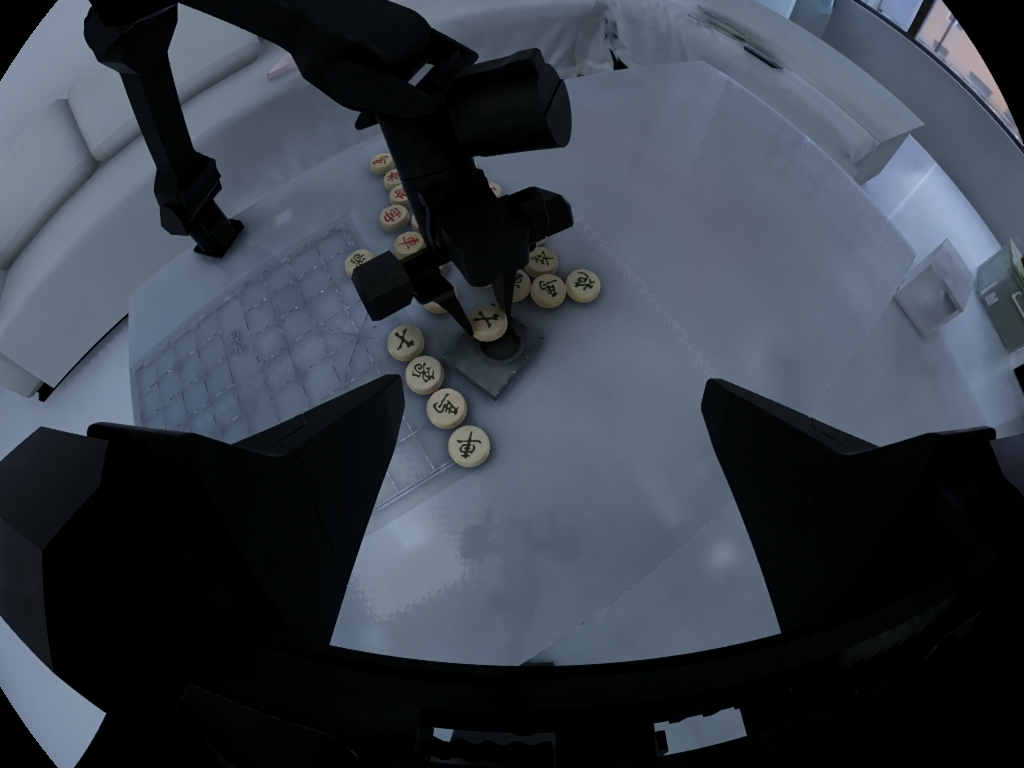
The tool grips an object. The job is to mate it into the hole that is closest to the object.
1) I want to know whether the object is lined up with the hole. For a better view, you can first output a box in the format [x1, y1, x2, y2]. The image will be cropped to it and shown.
[420, 260, 530, 370]
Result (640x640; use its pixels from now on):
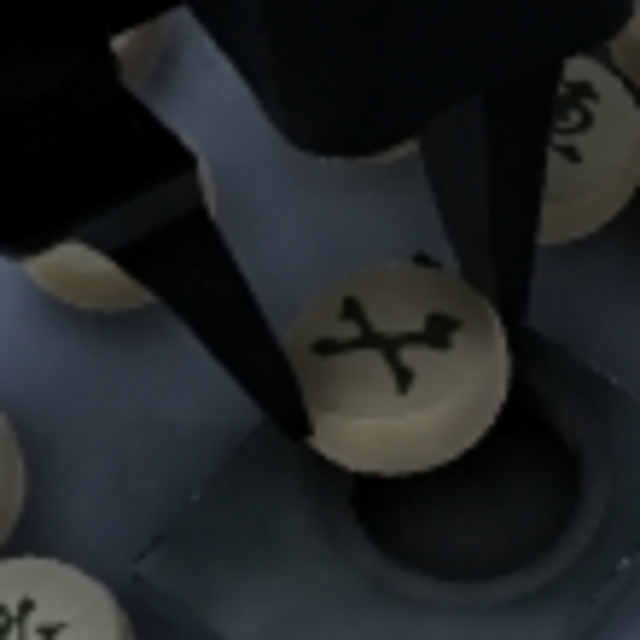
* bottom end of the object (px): (401, 393)
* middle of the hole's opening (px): (465, 473)
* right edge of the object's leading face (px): (507, 377)
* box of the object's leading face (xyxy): [296, 312, 507, 478]
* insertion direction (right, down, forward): [0.00, 0.35, 0.94]
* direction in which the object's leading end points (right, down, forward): [0.11, 0.53, 0.84]
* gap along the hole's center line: 5 mm
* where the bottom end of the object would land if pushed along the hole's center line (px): (402, 406)
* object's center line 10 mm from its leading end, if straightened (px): (397, 363)
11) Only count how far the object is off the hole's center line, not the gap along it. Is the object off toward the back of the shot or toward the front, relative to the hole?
Toward the back
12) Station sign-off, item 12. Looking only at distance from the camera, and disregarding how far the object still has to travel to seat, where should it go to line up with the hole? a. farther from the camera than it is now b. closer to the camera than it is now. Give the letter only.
b
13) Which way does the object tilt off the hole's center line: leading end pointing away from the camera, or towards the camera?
towards
